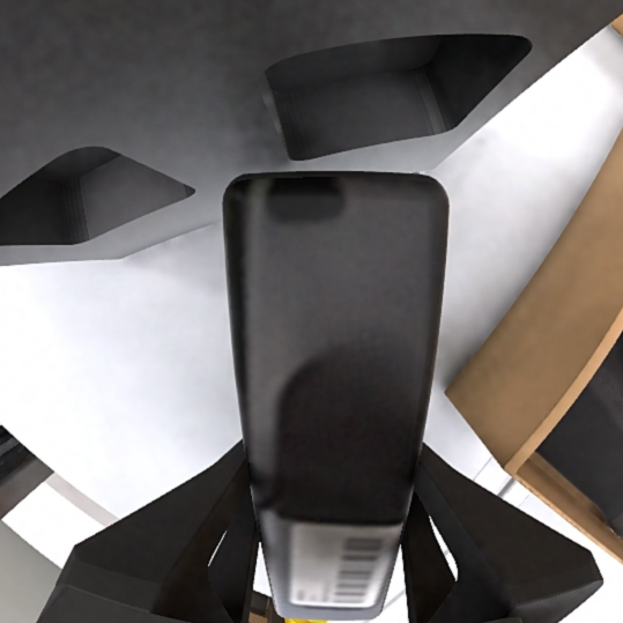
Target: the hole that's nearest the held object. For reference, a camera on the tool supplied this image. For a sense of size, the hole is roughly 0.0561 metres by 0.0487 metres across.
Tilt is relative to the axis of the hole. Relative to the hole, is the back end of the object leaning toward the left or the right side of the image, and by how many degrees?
Toward the left side, 15.1 degrees
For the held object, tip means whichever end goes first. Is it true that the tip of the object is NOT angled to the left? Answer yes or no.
yes
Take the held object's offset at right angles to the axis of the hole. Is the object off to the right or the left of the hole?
It's off to the left.
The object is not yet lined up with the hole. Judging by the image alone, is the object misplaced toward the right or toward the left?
Toward the left
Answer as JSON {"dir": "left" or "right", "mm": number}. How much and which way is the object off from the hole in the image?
{"dir": "left", "mm": 16.4}
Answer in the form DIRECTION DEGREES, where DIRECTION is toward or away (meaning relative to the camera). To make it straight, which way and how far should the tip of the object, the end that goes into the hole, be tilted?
away 6.7
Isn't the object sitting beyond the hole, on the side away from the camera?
Yes
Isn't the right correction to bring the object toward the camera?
Yes
